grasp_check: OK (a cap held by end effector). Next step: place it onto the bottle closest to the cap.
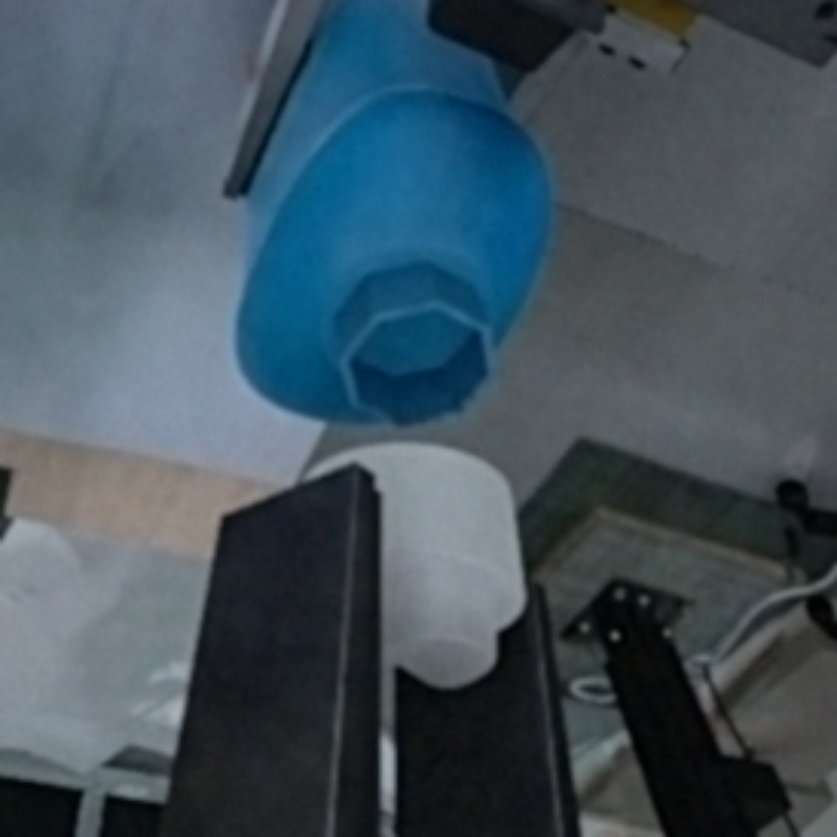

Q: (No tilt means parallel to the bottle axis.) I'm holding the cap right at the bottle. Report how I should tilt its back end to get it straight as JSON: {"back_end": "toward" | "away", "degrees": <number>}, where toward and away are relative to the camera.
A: {"back_end": "toward", "degrees": 12}
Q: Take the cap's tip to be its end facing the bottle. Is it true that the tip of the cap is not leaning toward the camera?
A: No
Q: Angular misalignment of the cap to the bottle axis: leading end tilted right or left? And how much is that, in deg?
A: right, 9°
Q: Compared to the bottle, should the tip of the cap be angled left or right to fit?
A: Left.
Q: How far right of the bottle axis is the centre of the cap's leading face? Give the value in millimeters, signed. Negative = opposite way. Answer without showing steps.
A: -6.3
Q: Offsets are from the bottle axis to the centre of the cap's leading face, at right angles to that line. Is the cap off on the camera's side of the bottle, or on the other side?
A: the other side
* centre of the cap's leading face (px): x=403, y=500
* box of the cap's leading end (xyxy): [299, 443, 510, 548]
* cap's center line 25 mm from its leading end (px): x=405, y=670
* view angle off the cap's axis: 61°
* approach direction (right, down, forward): [-0.03, -0.58, 0.81]
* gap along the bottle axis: 20.9 mm
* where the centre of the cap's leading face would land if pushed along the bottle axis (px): x=387, y=408
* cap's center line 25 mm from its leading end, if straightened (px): x=429, y=648
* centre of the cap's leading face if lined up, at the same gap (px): x=439, y=458
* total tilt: 15°
